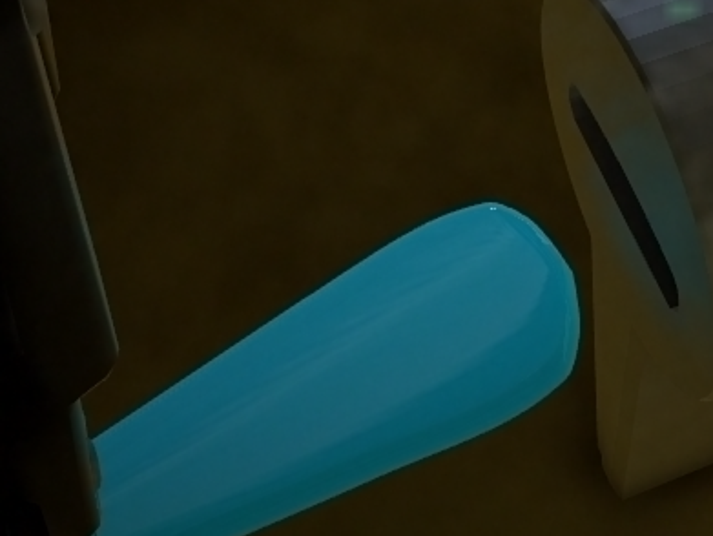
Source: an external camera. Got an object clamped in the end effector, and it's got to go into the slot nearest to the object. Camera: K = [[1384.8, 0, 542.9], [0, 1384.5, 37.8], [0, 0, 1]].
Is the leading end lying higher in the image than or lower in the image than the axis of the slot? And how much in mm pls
5.5 mm lower

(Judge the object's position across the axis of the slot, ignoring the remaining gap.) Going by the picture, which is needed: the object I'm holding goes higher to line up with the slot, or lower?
higher

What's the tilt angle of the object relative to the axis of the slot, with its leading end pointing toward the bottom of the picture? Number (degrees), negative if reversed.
-8.5

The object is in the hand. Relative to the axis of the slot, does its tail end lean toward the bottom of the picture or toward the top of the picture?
Down

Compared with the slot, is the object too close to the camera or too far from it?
Too far

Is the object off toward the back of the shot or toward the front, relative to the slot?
Toward the back

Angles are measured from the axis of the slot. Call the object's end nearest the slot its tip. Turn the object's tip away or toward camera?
away

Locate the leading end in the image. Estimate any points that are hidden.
(565, 263)

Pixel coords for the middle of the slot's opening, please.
(620, 189)

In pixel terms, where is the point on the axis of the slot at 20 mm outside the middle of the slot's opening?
(441, 252)

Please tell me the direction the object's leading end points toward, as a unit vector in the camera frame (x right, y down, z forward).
[0.88, -0.48, -0.04]

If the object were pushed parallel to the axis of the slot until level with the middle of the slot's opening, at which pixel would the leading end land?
(611, 246)

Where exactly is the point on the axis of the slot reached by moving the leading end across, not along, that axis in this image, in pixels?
(571, 206)

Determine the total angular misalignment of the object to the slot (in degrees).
18.1

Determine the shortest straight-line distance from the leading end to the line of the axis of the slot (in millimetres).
15.0
